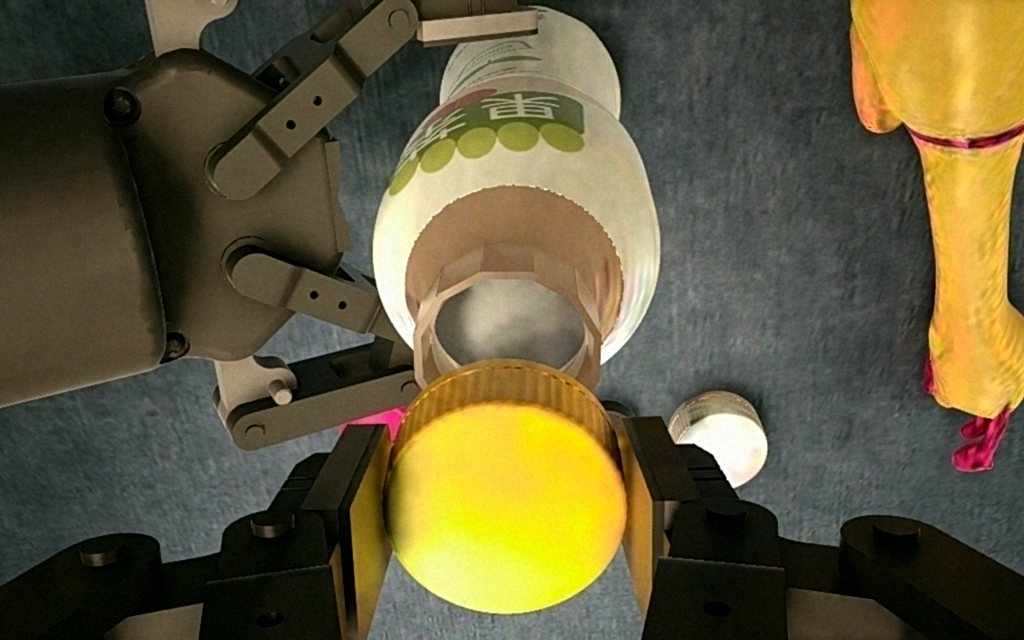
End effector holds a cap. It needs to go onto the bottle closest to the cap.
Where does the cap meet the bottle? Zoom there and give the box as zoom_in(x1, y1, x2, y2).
zoom_in(310, 190, 760, 640)
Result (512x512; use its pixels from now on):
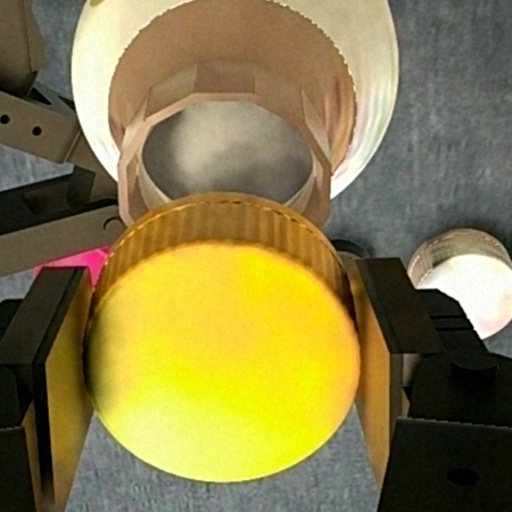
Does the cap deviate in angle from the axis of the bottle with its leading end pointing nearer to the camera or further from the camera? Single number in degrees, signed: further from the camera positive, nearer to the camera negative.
5
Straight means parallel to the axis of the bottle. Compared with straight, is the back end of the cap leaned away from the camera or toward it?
Toward the camera
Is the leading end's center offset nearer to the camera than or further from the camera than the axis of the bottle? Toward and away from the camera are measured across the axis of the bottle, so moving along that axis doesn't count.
further
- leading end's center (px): (223, 309)
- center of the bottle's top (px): (224, 191)
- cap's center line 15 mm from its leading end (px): (221, 362)
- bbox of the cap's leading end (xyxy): [94, 190, 351, 418]
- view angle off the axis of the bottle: 28°
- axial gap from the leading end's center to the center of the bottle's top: 10 mm
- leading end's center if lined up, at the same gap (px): (223, 223)
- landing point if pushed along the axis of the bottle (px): (224, 274)
